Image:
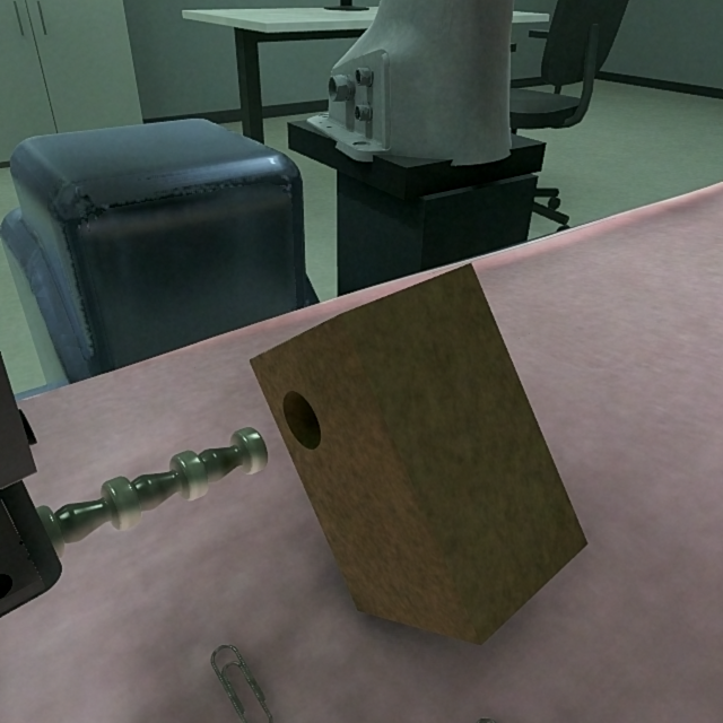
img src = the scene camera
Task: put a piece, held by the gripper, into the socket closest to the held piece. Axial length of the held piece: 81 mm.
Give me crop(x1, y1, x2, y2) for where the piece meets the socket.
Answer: crop(70, 280, 420, 630)
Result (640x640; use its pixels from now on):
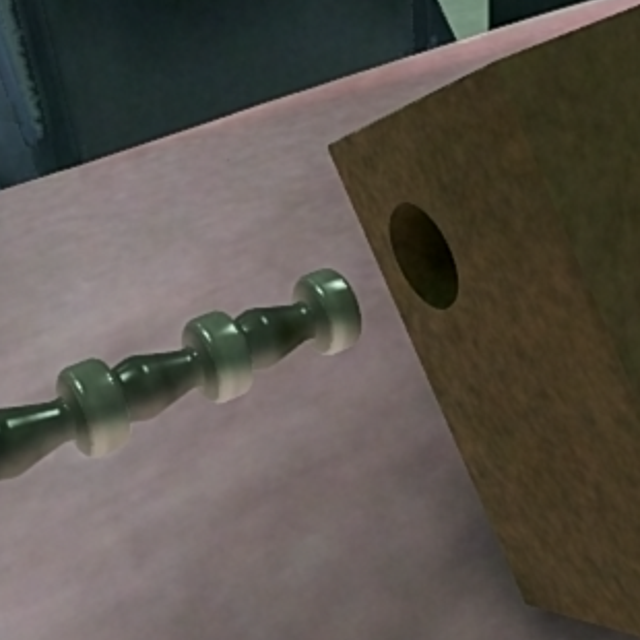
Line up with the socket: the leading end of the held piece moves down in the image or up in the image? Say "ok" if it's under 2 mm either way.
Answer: ok
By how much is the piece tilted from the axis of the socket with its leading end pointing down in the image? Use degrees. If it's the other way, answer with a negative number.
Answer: 4.3
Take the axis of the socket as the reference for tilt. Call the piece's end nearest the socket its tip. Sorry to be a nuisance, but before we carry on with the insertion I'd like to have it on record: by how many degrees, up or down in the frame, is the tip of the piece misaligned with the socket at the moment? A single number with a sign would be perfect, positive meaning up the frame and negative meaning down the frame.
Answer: -4.3°
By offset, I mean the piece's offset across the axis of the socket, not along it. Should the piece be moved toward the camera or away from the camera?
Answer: away from the camera
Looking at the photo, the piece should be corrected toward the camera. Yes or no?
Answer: No
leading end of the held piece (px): [342, 304]
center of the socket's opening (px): [422, 256]
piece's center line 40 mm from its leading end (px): [53, 421]
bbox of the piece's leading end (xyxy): [320, 265, 365, 343]
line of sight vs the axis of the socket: 63.2°
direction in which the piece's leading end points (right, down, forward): [0.75, -0.26, 0.60]
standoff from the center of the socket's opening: 16 mm
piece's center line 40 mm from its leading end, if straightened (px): [59, 446]
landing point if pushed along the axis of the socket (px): [432, 259]
